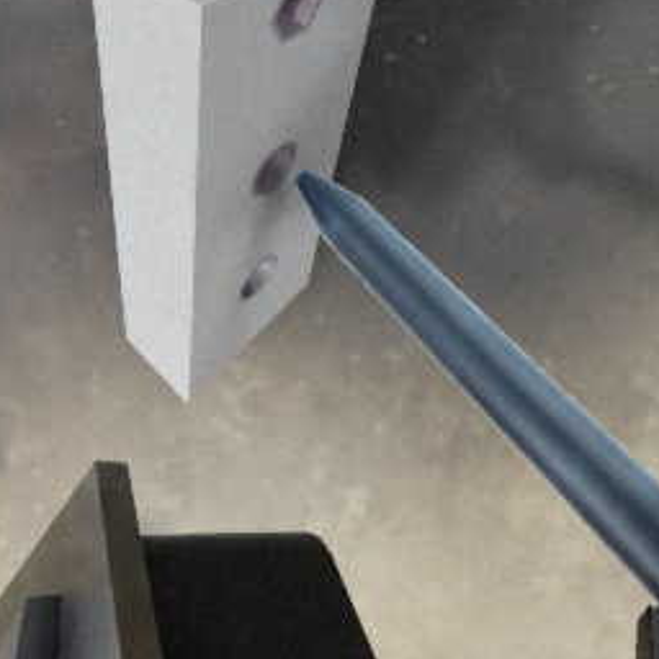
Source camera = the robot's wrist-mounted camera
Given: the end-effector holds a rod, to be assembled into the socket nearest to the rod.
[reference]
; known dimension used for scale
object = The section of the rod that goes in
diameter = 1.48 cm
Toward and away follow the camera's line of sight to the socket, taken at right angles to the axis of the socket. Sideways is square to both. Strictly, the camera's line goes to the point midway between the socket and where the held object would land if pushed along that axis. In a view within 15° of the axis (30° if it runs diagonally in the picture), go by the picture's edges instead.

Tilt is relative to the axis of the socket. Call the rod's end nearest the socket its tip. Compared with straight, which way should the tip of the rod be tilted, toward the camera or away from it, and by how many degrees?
Toward the camera, 14.6°
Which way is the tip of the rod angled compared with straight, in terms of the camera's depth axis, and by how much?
Away from the camera, 14.6°
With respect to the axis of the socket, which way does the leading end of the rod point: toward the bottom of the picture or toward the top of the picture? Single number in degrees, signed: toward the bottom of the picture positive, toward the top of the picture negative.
-7.3
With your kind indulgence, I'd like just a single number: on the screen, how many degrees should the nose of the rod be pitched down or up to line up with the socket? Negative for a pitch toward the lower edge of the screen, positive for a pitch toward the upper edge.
-7.3°
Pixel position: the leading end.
[302, 177]
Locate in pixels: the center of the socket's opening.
[274, 169]
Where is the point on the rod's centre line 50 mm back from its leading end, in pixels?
[423, 300]
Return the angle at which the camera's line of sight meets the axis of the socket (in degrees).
66.0 degrees
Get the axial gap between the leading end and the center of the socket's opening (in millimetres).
9.0 mm
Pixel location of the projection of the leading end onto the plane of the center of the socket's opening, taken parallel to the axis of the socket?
[280, 160]
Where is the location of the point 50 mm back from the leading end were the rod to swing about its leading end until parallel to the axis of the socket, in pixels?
[449, 285]
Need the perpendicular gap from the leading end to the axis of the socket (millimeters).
3.3 mm
